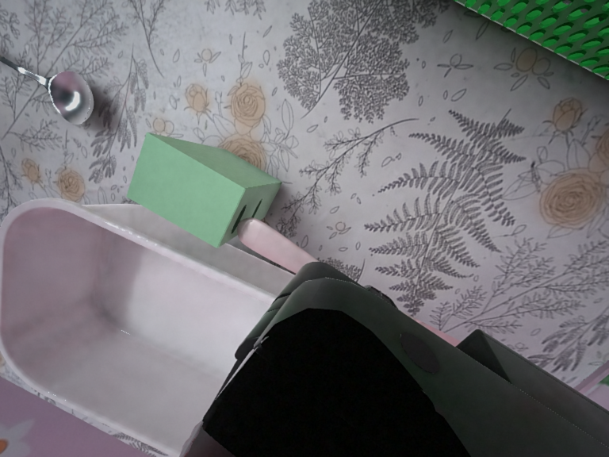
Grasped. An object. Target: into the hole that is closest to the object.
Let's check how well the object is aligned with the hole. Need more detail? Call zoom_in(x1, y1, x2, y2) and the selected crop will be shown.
zoom_in(190, 180, 300, 290)
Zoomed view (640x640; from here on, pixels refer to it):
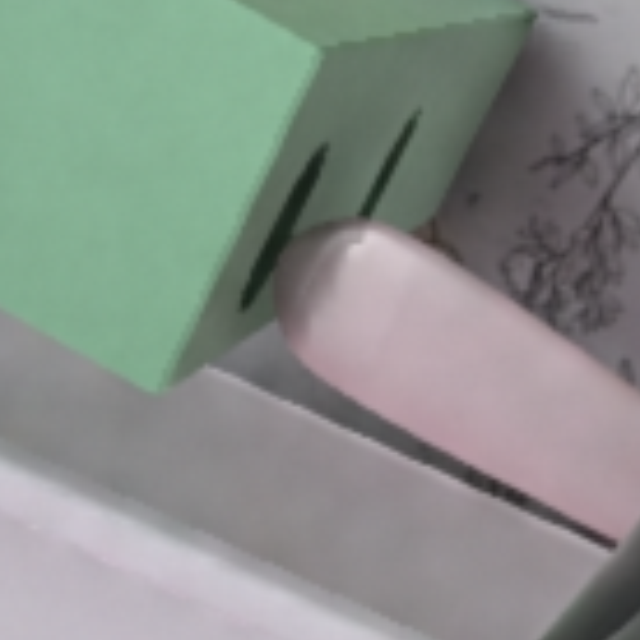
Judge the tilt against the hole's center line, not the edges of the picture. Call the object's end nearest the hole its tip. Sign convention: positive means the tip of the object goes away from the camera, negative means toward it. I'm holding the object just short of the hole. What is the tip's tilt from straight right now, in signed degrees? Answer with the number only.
3.1
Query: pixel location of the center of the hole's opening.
(282, 229)
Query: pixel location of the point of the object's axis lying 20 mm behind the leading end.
(471, 370)
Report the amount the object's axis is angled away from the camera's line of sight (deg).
73.3
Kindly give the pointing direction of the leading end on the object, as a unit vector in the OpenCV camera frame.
[-0.86, -0.51, 0.04]
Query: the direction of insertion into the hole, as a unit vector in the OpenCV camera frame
[-0.87, -0.50, -0.02]
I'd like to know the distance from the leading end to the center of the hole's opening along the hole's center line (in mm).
1.1
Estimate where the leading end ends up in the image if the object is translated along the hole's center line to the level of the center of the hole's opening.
(269, 250)
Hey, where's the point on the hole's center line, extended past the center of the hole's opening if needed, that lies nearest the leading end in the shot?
(293, 235)
